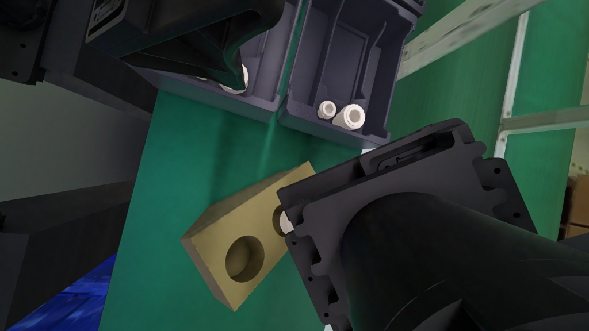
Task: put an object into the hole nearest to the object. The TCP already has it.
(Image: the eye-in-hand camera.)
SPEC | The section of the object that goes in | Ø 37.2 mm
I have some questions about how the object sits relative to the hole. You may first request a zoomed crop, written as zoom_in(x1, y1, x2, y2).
zoom_in(250, 150, 350, 250)
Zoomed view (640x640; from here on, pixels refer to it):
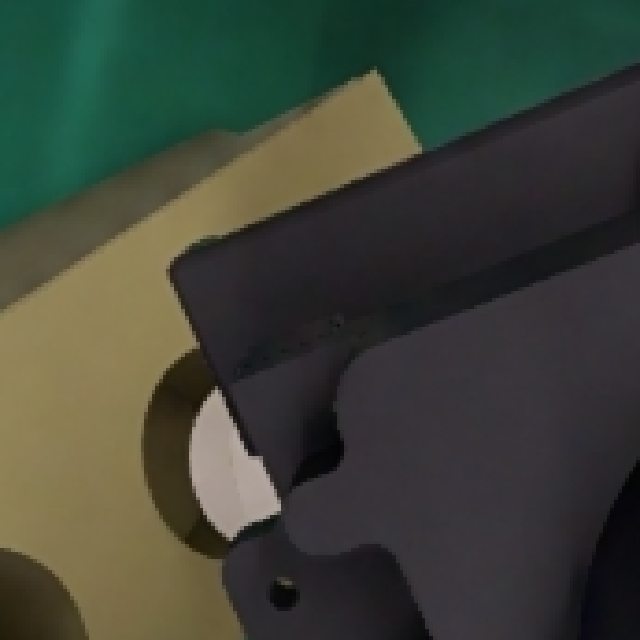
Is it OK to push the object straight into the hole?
No. Shift the object 2.7 mm up in the image and 2.1 mm toward the camera. Then slide it straight in.
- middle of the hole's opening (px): (231, 447)
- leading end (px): (254, 459)
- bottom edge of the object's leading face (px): (266, 547)
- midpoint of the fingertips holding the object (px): (436, 396)
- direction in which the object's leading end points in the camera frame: [-0.65, 0.33, 0.69]
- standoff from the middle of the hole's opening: 3.6 mm
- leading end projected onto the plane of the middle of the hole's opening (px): (242, 461)
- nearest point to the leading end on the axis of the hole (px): (243, 445)
